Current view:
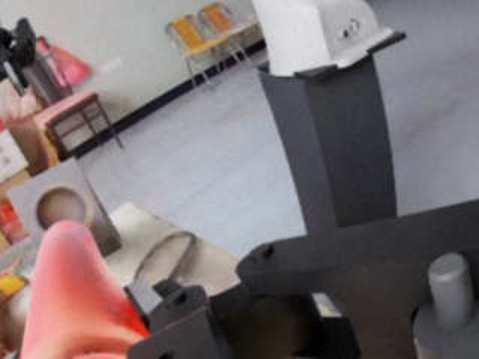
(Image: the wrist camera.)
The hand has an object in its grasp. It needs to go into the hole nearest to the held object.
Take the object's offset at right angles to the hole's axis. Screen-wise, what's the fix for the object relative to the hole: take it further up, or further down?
Take it further up on the screen.
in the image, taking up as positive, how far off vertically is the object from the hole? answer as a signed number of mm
-22 mm
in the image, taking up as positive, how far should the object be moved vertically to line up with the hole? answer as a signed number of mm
+22 mm
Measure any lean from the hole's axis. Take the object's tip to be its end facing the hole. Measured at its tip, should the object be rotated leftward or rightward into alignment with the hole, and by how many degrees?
Rightward, 4°
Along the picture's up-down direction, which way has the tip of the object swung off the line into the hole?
Upward
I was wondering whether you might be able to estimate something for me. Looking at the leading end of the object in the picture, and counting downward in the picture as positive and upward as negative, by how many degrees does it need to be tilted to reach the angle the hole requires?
+2°
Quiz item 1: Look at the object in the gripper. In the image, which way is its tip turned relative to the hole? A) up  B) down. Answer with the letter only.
A
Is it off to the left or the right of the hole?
right
